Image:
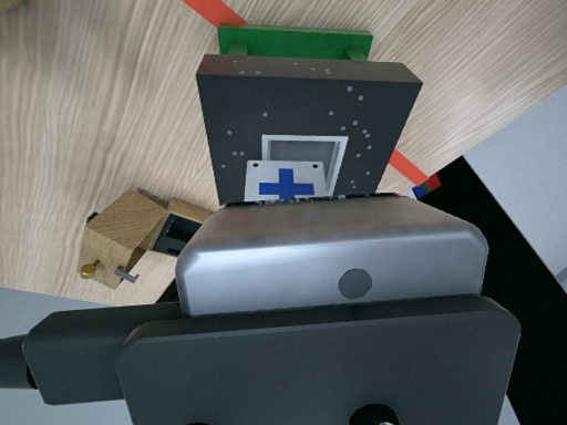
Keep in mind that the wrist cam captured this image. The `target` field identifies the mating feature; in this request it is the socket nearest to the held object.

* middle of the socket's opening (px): x=301, y=170
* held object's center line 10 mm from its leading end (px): x=283, y=195
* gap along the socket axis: 14.5 mm
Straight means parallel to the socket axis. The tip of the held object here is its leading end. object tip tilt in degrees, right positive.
3
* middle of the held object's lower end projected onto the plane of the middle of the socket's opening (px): x=282, y=171
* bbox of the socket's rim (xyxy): [267, 140, 341, 194]
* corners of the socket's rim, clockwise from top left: x=268, y=140, x=341, y=141, x=327, y=194, x=267, y=194
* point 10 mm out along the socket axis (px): x=302, y=179
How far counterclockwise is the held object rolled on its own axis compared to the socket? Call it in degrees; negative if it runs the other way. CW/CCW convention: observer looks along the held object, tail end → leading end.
1
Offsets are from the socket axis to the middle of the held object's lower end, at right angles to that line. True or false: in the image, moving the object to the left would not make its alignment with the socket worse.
False
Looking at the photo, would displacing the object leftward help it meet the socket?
No
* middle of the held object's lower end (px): x=283, y=184
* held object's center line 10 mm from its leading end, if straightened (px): x=284, y=193
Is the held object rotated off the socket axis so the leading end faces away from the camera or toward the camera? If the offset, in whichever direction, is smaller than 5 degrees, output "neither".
toward
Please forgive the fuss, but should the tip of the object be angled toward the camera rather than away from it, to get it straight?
No
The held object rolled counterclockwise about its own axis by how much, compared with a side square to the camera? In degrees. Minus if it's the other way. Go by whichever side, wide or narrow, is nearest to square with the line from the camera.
-4
